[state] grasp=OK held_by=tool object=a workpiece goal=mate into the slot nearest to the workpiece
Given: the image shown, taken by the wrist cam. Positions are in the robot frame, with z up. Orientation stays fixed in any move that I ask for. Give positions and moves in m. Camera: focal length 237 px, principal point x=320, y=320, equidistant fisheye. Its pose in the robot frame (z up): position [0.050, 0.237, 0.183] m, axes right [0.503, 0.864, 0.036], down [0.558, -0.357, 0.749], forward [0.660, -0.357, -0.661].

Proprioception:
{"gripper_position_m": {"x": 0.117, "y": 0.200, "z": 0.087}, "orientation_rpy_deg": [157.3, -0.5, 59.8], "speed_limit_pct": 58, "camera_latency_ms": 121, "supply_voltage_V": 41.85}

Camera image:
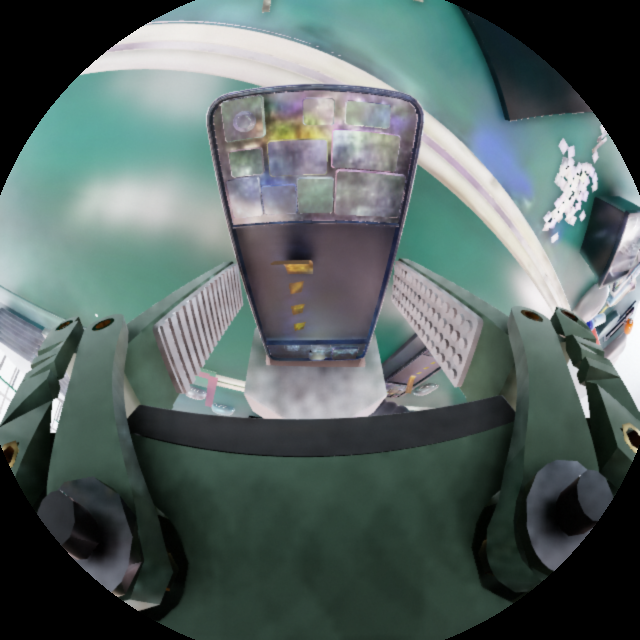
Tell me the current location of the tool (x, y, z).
{"x": 0.117, "y": 0.200, "z": 0.087}
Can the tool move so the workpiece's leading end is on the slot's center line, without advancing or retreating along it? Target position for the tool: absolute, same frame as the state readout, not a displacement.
{"x": 0.117, "y": 0.200, "z": 0.087}
